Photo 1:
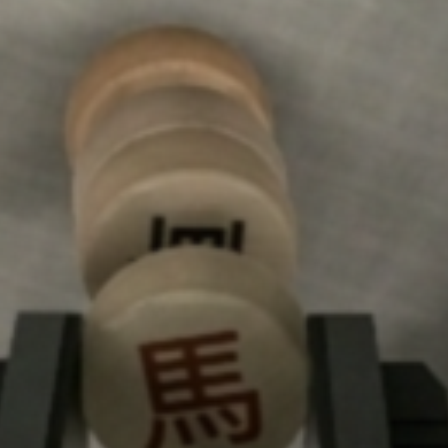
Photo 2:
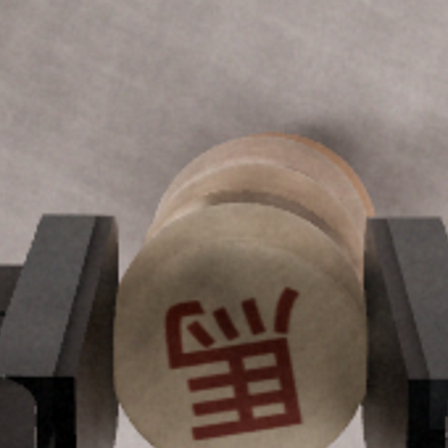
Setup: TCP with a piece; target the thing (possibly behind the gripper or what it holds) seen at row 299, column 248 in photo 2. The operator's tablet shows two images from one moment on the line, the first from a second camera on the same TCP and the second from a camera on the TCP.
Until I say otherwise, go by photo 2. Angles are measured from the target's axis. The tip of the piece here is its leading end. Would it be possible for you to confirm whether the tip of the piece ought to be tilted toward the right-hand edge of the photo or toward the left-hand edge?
It ought to be tilted toward the right-hand edge.

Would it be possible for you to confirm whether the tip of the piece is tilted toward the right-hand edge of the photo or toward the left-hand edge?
It is tilted toward the left-hand edge.

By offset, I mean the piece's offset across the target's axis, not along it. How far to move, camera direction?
2 mm away from the camera.

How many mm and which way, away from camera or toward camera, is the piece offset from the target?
2 mm toward the camera.
